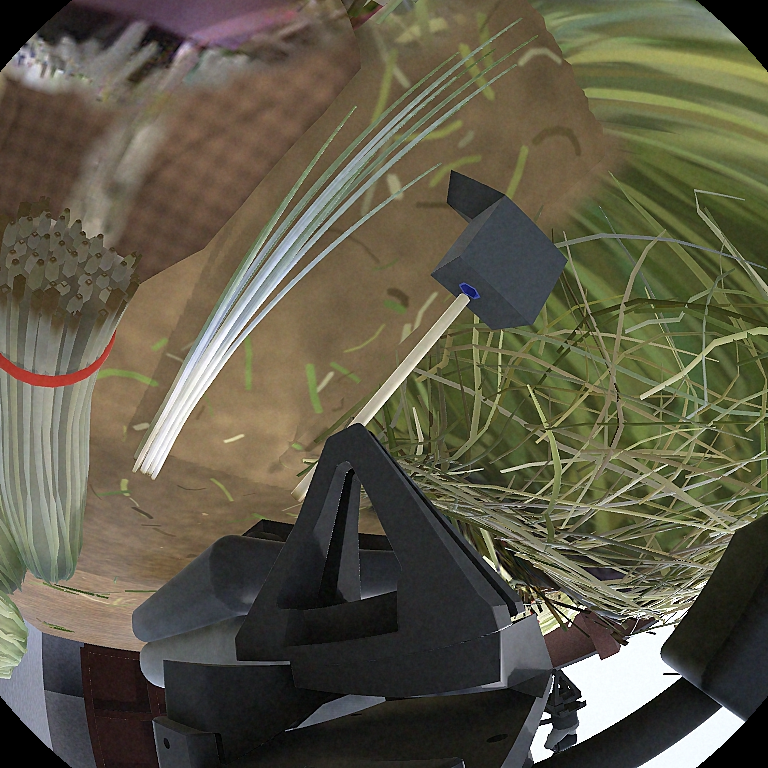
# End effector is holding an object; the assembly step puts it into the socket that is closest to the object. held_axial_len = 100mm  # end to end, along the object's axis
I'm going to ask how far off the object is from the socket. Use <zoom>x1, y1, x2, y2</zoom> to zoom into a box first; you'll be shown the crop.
<zoom>410, 270, 510, 370</zoom>
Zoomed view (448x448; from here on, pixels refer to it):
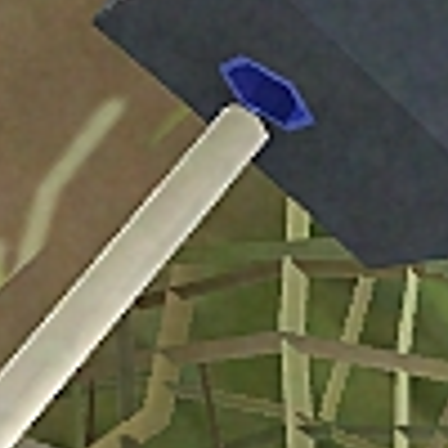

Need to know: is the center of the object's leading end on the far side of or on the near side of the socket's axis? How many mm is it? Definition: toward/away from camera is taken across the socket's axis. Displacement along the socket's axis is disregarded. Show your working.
Leading end at (246, 123), socket at (266, 94)
Gap along the axis ≈ 3.5 mm
Pushed straight in, it lands at (266, 94)
Its miss has a component of 0.6 px to the far side
Scale that way ≈ 4.82 px/mm
Offset = 0.6 / 4.82 = 0.1 mm
Answer: Far side, 0.1 mm

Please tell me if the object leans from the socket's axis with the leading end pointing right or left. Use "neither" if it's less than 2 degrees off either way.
Right

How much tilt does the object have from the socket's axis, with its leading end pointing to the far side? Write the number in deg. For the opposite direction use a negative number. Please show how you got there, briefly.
If it were straight, the object would be seen about 65° from end-on
It's seen about 62° from end-on
Its back end leans 65 - 62 = 3° to the near side, so its leading end points to the far side
Answer: 3

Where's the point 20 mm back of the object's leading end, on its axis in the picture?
(112, 282)

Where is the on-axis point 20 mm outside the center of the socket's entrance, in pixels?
(147, 265)

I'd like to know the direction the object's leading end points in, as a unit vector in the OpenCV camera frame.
[0.64, -0.75, 0.14]

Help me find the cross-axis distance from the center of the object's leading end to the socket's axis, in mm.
0.1 mm
